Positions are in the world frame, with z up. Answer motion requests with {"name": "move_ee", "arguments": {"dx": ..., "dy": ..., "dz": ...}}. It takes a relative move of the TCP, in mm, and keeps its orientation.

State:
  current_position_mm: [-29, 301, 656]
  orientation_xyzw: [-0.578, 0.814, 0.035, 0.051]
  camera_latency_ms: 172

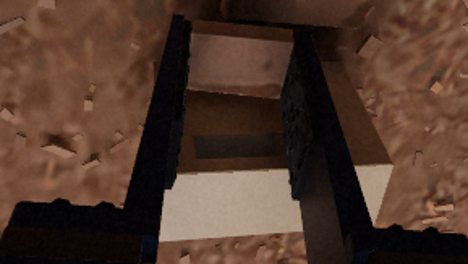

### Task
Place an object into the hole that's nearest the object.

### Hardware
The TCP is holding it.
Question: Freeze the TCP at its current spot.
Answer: {"name": "move_ee", "arguments": {"dx": 0, "dy": 0, "dz": 0}}
